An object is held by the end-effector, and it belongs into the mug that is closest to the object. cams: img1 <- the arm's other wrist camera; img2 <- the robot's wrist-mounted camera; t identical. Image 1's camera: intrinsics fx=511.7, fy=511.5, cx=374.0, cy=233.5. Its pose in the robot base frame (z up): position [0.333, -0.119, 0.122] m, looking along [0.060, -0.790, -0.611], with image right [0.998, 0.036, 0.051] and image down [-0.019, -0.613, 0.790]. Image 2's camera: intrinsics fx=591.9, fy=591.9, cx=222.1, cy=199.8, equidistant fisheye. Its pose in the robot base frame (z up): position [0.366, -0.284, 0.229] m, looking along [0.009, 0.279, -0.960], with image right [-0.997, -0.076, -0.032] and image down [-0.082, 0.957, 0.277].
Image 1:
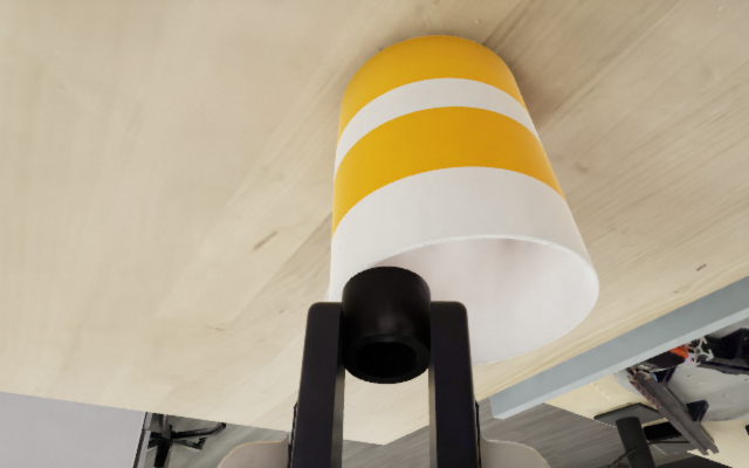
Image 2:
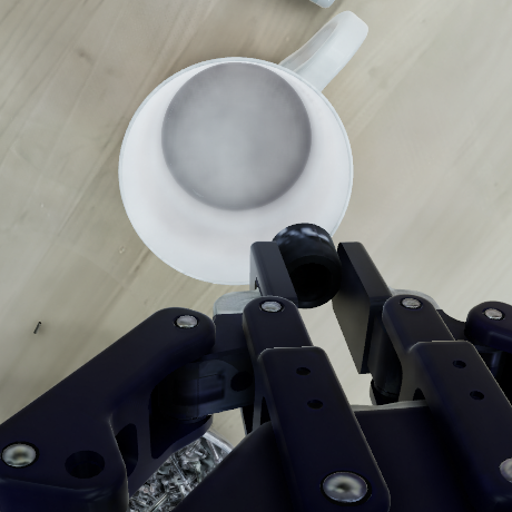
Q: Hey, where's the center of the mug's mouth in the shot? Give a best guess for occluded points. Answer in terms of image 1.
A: [460, 314]
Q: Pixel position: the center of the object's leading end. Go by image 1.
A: [386, 296]
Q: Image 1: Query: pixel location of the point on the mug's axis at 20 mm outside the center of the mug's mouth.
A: [473, 386]
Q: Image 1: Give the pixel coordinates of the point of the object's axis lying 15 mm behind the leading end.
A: [386, 351]
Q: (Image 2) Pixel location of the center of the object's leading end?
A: [301, 252]
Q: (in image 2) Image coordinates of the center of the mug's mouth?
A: [235, 176]
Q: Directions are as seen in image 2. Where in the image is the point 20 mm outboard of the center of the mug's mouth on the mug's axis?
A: [235, 194]
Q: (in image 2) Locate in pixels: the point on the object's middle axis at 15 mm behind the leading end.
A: [308, 279]
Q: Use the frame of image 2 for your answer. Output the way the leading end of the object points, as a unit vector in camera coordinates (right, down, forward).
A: [-0.03, -0.44, 0.90]
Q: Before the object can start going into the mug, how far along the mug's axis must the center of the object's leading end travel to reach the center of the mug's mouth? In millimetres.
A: 6 mm
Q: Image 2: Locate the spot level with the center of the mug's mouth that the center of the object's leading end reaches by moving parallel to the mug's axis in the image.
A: [299, 245]
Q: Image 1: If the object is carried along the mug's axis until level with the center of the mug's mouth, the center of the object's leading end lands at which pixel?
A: [384, 275]
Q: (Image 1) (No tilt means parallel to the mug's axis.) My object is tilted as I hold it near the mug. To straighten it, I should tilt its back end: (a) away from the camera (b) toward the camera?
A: a
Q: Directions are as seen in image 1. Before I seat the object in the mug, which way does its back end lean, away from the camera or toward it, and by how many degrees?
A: Toward the camera, by 10 degrees.
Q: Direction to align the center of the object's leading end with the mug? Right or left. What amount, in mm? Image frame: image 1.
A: right, 18 mm
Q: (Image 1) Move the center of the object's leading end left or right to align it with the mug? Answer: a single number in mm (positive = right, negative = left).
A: 18
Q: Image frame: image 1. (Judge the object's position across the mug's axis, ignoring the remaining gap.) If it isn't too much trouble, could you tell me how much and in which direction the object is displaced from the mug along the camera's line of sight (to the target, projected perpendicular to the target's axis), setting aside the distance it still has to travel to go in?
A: 24 mm toward the camera
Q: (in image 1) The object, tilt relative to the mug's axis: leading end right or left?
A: right
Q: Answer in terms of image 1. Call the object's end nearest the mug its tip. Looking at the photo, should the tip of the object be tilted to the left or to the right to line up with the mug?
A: To the left.
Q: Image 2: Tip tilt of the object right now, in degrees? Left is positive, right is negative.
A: +2°
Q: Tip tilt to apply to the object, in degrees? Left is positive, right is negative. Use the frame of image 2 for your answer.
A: -2°
